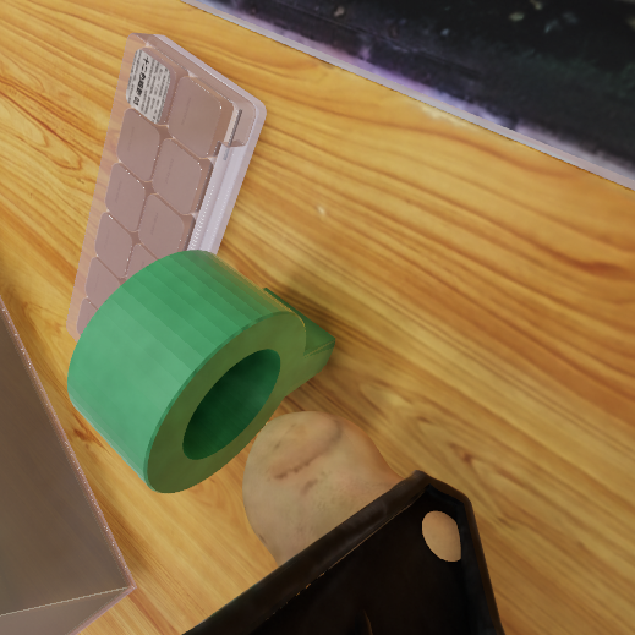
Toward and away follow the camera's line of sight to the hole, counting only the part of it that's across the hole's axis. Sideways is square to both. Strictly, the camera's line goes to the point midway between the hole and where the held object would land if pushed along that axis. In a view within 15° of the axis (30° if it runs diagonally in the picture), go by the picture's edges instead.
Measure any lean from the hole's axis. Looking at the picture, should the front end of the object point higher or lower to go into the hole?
lower
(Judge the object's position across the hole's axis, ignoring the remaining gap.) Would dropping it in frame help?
Yes
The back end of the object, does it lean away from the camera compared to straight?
No
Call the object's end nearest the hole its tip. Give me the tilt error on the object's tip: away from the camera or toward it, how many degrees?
Away from the camera, 10°
